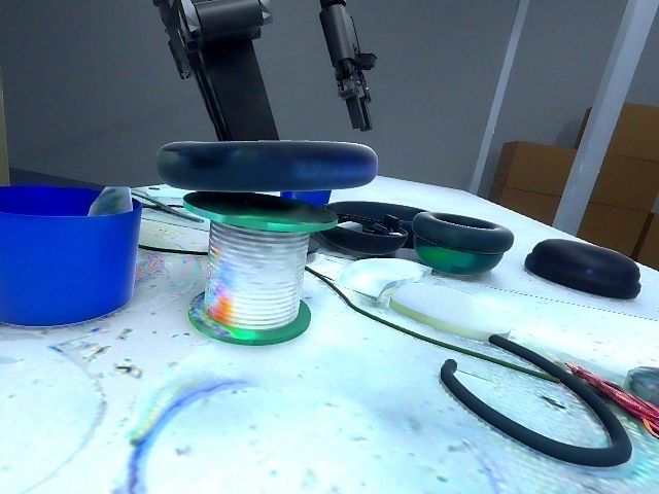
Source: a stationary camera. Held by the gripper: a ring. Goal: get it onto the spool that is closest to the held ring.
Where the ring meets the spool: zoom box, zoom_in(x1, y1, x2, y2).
zoom_in(70, 0, 390, 320)
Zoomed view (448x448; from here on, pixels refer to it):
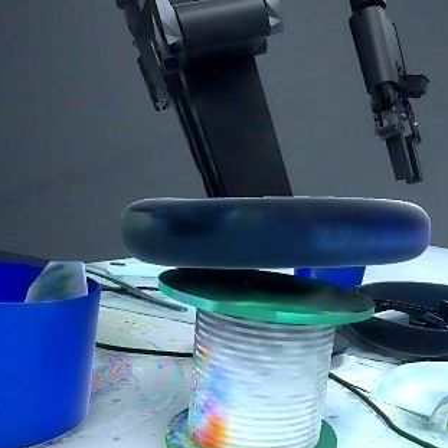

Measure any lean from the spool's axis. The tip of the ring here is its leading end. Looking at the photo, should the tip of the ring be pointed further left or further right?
It should be pointed further left.

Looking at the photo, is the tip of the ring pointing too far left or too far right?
It's pointing too far right.

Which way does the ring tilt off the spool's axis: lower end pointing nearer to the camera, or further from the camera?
nearer

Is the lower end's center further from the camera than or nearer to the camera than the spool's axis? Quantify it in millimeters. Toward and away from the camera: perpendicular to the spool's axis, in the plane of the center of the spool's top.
Can't tell exactly from this view: probably between 2.0 mm nearer and 11.0 mm further. A closer look or another angle would help.

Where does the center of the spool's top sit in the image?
(271, 287)

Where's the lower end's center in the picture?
(283, 261)

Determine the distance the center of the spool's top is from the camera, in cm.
17.7 cm

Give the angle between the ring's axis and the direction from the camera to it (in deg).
86.2°

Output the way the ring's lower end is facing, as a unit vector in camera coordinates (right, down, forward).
[0.00, 0.97, 0.23]

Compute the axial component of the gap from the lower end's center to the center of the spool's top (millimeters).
9.5 mm

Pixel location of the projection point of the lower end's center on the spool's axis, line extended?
(274, 260)

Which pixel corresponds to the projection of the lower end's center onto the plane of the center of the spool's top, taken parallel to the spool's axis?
(280, 288)
